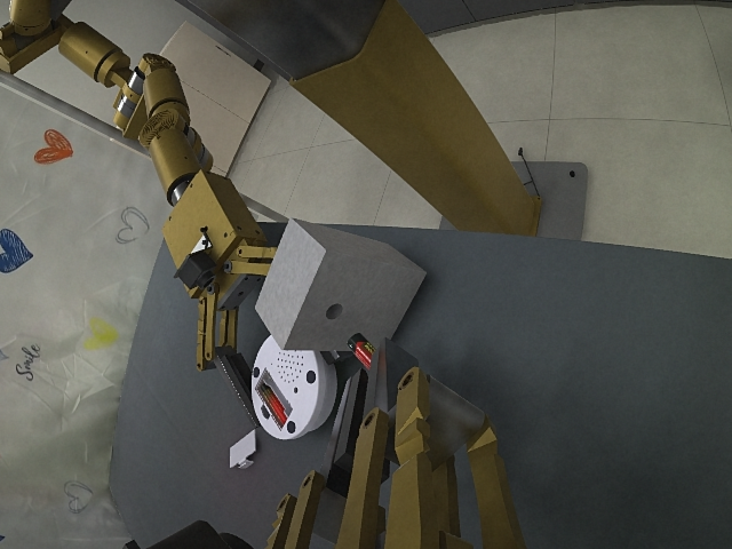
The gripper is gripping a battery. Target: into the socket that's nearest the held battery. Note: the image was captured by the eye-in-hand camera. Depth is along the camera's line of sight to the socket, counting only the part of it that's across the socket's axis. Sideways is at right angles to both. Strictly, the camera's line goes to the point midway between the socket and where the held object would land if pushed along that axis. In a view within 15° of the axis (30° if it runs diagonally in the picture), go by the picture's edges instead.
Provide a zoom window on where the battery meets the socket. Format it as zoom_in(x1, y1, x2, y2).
zoom_in(290, 270, 410, 390)
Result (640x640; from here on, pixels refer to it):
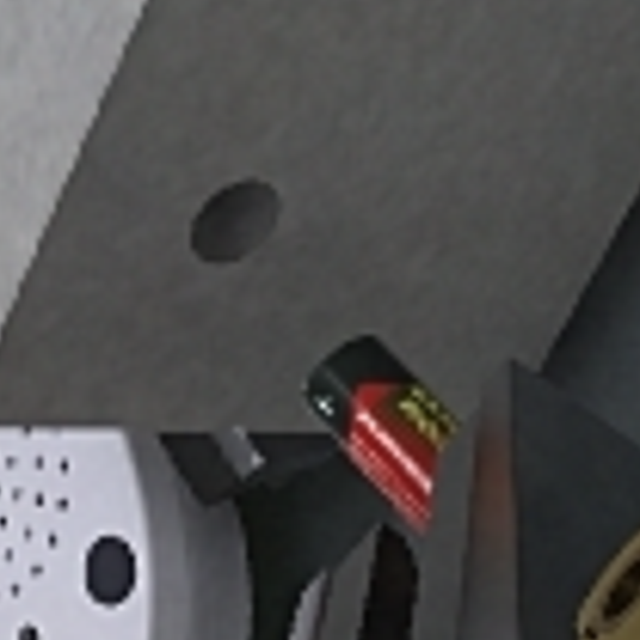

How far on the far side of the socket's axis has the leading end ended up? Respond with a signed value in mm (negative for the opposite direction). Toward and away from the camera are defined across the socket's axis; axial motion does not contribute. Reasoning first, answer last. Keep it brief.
Leading end at [334, 363], socket at [235, 222]
Gap along the axis ≈ 20.1 mm
Pushed straight in, it lands at [235, 253]
Its miss has a component of 22.9 px to the far side
Scale that way ≈ 6.09 px/mm
Offset = 22.9 / 6.09 = 3.8 mm
=> 3.8

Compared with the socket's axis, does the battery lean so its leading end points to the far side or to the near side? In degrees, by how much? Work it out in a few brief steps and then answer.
Leading end at [334, 363]
10 mm back along its center line: [395, 429]
If it were straight, that would be at [388, 422]
The difference has a component of 11.7 px to the far side
At about 5.62 px/mm, that's 11.7 / 5.62 = 2.1 mm
Its back end leans asin(2.1 / 10) = 12° that way, so its leading end points to the near side
=> near side, 12°

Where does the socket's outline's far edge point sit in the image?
[258, 247]

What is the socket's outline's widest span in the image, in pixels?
104 px

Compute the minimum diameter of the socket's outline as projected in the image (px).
69 px

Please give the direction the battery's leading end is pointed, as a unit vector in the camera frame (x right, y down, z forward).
[-0.63, -0.59, 0.50]

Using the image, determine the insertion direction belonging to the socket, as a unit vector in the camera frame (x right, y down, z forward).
[-0.56, -0.49, 0.67]
